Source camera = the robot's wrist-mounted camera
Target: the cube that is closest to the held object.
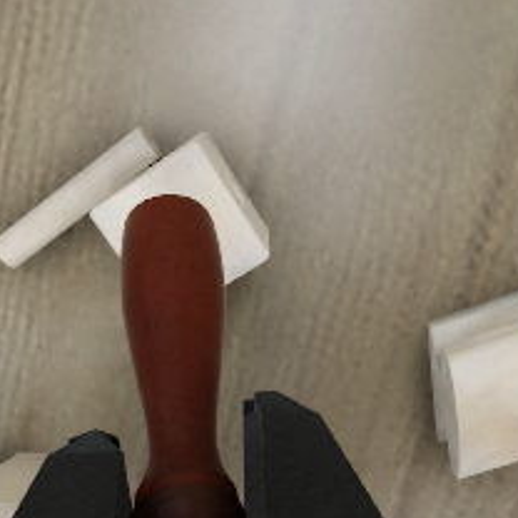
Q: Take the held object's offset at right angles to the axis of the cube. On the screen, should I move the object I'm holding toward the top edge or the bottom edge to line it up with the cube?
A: bottom

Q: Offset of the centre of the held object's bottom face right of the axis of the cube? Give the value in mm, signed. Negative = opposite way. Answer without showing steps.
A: 0.2

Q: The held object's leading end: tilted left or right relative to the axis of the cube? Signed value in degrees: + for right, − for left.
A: -8.0

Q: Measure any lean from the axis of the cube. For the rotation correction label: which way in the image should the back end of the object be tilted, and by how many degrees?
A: Left, 8.0°

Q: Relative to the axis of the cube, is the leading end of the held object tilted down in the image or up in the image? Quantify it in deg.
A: up, 34.4 deg

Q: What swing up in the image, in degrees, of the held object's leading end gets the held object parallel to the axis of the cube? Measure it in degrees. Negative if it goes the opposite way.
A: -34.4

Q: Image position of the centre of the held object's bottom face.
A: (168, 225)

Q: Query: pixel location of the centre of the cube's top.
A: (178, 234)

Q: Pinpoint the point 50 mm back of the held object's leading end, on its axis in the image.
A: (183, 454)

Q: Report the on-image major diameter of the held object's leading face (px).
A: 90 px

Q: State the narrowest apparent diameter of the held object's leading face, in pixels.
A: 65 px

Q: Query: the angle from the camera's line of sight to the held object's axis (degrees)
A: 44.5 deg

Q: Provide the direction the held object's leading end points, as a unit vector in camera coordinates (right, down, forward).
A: [-0.07, -0.79, 0.61]

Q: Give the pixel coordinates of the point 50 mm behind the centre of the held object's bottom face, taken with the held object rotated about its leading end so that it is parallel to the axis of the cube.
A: (123, 291)

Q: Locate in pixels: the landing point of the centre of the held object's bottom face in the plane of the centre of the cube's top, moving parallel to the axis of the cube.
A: (179, 209)
